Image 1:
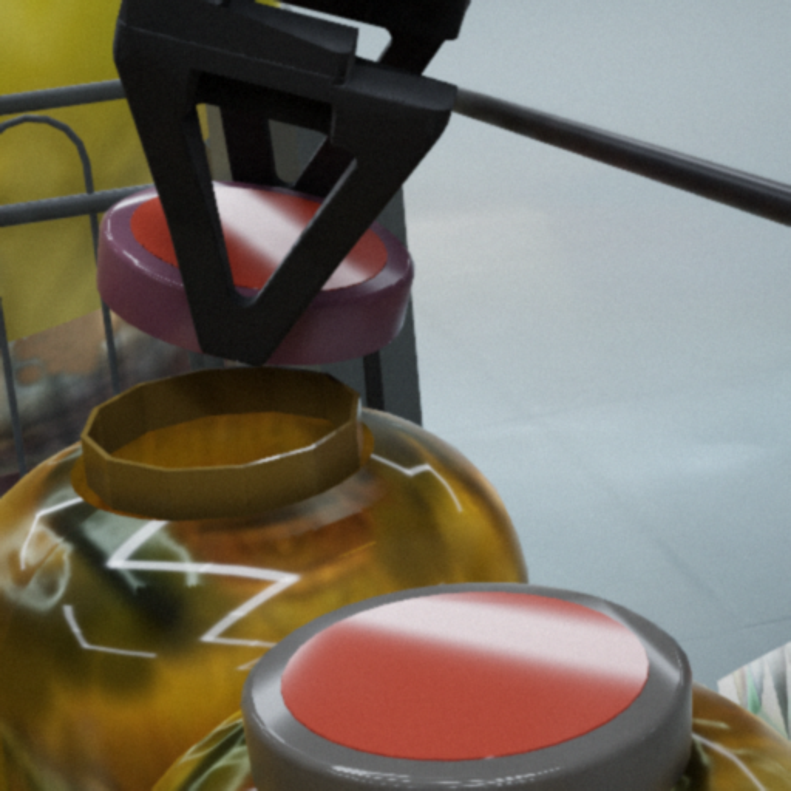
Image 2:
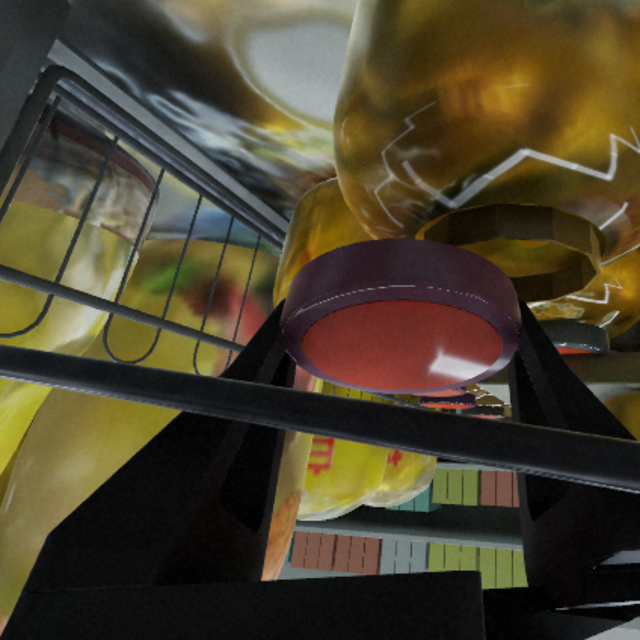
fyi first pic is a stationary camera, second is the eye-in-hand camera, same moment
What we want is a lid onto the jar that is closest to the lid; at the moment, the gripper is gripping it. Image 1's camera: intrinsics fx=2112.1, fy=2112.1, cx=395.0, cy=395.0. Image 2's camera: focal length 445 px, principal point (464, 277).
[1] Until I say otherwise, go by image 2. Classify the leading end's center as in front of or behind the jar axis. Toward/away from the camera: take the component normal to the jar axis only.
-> in front

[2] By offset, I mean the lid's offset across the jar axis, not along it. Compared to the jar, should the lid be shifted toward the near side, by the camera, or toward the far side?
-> Toward the far side, 6.0 mm.

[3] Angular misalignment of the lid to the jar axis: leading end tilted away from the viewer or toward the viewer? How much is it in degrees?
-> away, 14°

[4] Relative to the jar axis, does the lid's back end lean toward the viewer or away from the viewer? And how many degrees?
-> toward, 14°
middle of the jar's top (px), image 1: (221, 415)
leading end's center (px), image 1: (251, 295)
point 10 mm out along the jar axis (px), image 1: (216, 372)
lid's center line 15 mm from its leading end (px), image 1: (260, 236)
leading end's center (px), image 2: (406, 310)
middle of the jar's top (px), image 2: (509, 277)
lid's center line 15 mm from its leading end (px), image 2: (405, 353)
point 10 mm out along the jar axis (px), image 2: (509, 304)
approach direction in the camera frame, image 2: [0.03, -0.93, 0.37]
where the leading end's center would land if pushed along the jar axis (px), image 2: (410, 266)
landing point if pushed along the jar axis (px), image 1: (257, 358)

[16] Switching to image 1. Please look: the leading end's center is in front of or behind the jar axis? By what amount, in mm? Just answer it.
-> behind, 33.5 mm

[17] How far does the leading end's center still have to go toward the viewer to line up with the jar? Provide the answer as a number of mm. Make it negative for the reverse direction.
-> 33.5
